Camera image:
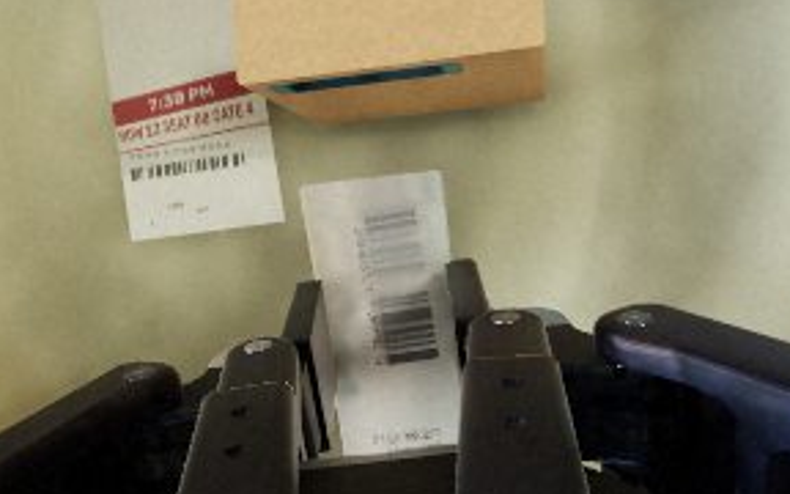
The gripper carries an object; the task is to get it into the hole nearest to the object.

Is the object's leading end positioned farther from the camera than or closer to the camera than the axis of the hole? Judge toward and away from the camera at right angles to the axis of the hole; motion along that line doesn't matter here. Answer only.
closer
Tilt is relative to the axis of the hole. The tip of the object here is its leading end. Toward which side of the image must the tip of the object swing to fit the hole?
Right
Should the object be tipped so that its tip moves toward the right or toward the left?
Its tip should move toward the right.
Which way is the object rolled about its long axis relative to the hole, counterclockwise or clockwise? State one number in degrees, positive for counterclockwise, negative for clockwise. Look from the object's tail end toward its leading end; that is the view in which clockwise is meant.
-10
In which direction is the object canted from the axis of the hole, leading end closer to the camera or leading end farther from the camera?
closer
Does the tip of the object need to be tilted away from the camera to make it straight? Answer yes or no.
yes
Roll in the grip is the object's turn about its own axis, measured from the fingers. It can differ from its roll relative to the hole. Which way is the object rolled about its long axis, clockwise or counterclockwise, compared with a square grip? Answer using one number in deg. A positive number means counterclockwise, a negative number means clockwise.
2
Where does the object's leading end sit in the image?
(369, 176)
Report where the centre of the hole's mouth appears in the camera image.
(363, 79)
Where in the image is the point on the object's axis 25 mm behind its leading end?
(383, 291)
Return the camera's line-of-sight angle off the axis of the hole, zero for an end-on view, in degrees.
77
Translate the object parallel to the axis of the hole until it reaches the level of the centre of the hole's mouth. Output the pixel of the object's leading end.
(363, 68)
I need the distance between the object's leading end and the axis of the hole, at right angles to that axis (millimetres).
10
